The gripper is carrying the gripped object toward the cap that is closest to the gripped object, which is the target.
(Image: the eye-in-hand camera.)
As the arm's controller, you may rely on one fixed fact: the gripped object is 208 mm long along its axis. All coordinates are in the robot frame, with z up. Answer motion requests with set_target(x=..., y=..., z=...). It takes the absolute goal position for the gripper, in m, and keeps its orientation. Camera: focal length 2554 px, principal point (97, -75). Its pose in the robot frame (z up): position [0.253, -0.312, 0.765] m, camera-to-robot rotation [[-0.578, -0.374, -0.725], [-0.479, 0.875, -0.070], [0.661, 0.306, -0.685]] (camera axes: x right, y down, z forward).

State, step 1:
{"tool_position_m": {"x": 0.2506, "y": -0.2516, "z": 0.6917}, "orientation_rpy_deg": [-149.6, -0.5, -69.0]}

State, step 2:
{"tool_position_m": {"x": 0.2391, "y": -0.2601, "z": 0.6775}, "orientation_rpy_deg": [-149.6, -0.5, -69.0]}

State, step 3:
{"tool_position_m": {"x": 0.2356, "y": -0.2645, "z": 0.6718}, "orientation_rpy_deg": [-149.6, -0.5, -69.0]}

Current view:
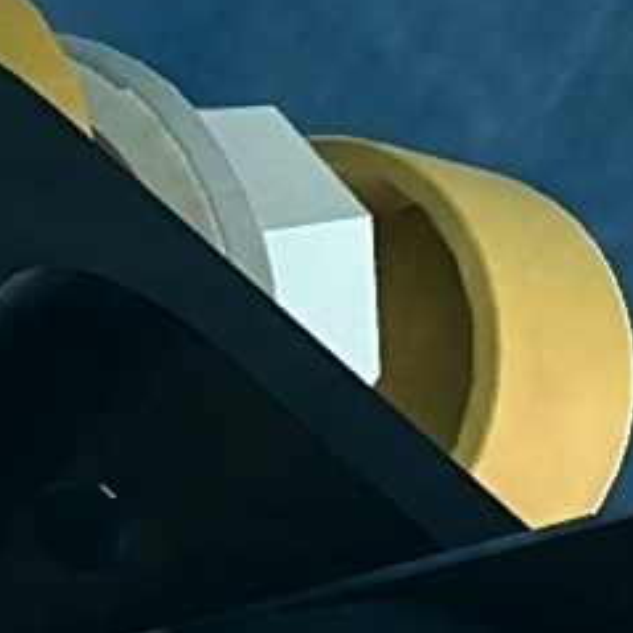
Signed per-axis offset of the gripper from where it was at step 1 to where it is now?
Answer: {"x": -0.0150, "y": -0.0129, "z": -0.0199}
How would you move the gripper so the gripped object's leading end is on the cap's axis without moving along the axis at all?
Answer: set_target(x=0.2349, y=-0.2608, z=0.6705)
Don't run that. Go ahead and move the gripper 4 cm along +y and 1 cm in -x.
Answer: set_target(x=0.2256, y=-0.2245, z=0.6718)
